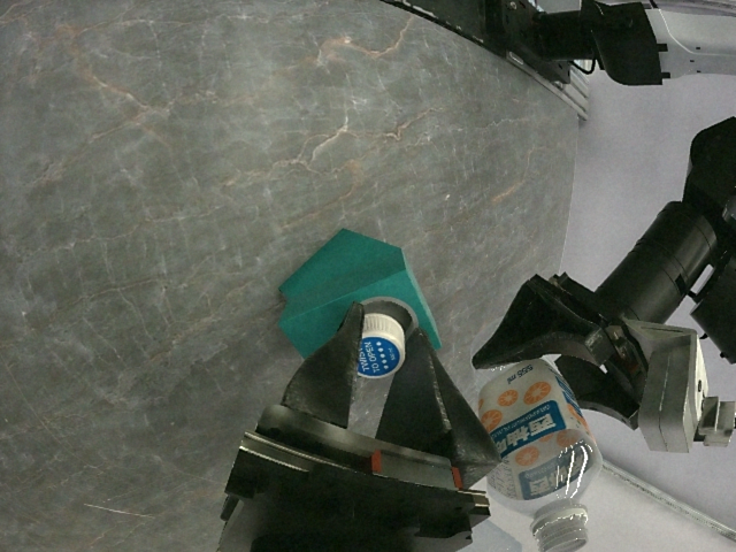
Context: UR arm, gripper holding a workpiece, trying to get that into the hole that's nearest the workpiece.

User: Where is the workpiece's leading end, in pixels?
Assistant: (374, 338)
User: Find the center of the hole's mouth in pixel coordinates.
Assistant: (382, 328)
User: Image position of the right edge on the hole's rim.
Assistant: (413, 327)
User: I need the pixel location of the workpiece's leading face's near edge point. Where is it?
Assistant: (373, 313)
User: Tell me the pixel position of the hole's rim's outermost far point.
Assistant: (382, 352)
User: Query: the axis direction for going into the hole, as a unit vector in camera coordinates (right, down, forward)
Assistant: [0.02, -0.44, 0.90]
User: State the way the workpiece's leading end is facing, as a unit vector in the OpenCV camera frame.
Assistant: [0.03, -0.43, 0.90]
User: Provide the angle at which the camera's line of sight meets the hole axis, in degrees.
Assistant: 35 degrees
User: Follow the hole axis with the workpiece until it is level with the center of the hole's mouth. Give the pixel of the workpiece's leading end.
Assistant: (374, 331)
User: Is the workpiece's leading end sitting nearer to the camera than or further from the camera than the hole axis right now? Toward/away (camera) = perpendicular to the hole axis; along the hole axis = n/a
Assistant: Further
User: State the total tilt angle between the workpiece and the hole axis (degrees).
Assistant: 1 degree
